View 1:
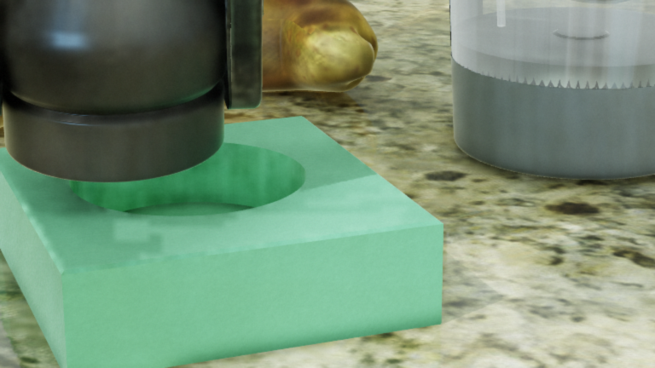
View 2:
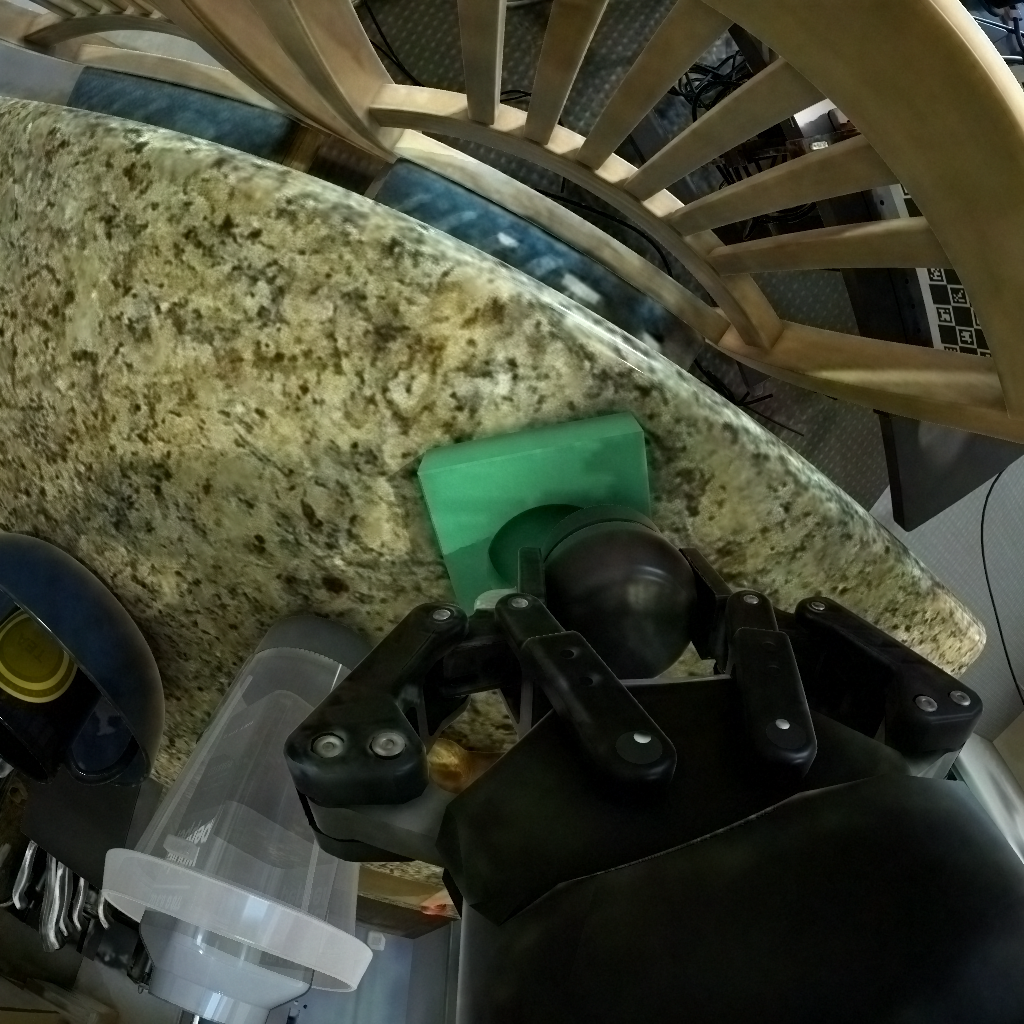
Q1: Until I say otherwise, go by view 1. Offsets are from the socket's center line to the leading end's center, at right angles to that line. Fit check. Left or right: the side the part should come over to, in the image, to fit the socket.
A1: Right
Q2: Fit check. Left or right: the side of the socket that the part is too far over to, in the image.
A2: Left
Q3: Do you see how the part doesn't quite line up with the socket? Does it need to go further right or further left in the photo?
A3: It needs to go further right.
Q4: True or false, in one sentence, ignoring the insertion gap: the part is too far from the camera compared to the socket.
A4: False, it is not too far from the camera.
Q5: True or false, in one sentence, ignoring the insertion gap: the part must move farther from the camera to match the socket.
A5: True, it must move farther from the camera.
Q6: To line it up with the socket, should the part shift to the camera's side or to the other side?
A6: the other side
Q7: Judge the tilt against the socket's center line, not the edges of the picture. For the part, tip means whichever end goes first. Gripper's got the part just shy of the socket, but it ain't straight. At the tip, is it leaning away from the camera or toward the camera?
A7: Away
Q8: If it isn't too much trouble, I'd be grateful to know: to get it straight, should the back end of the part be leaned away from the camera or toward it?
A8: Away
